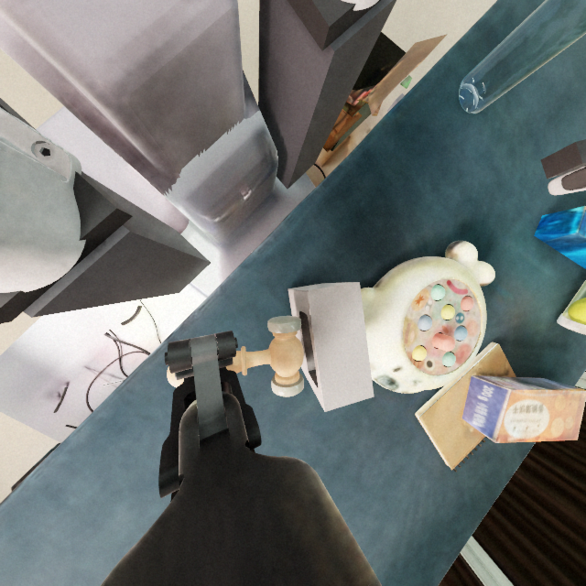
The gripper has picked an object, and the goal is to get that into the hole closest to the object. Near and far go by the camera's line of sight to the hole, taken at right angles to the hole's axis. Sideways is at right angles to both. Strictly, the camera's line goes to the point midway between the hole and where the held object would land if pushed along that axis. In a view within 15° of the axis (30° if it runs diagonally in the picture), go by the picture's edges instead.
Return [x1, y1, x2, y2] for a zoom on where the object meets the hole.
[150, 230, 370, 450]
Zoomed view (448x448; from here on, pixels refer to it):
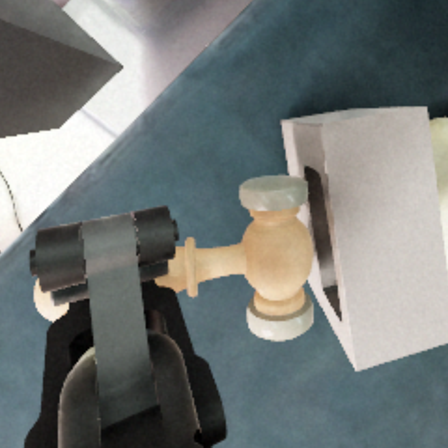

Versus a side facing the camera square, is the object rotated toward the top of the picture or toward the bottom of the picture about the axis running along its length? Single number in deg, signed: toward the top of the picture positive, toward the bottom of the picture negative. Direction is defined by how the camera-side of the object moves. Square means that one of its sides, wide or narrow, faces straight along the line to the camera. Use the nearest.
-23
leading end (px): (311, 246)

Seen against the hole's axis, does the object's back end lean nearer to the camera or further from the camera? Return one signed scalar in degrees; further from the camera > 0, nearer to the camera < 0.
-6

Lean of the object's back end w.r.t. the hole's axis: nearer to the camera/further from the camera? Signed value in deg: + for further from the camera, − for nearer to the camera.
-6
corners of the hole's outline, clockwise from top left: (302, 162), (321, 173), (344, 328), (321, 290)
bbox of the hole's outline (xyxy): [302, 162, 344, 328]

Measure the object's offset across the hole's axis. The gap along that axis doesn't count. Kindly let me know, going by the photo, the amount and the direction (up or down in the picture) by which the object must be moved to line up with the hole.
Up, 3 mm

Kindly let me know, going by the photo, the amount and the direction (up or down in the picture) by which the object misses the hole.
Down, 3 mm
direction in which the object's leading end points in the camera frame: [0.96, -0.07, 0.27]
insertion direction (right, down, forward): [0.97, -0.16, 0.19]

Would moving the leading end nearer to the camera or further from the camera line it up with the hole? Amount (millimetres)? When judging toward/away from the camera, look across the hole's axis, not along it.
Unclear from this view: probably between 11 mm nearer and 8 mm further. I'd look again from closer, or from another side.
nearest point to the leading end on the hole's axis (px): (310, 240)

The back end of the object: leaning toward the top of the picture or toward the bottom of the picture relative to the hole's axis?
up
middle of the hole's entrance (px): (321, 238)
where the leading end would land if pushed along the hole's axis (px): (322, 244)
